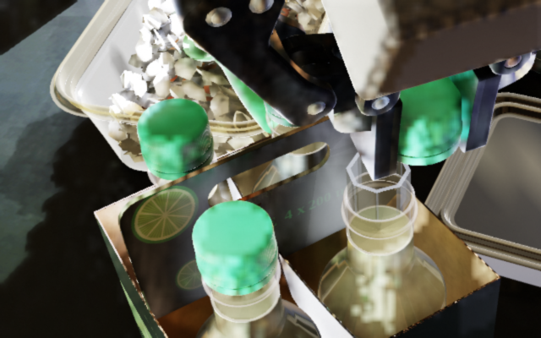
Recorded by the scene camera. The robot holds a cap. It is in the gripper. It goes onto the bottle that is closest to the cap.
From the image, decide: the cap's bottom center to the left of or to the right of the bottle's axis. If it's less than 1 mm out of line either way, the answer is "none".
right
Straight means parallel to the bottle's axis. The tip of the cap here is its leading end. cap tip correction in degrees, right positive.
-1.8
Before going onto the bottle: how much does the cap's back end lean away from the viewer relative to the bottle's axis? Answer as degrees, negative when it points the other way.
0.8
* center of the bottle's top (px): (378, 169)
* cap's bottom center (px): (419, 137)
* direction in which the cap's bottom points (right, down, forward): [0.13, 0.71, 0.69]
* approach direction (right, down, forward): [0.10, 0.70, 0.71]
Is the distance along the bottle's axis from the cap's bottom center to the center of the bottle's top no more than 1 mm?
no
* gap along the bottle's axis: 13.8 mm
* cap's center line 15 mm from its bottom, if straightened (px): (420, 101)
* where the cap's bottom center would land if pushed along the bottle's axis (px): (419, 168)
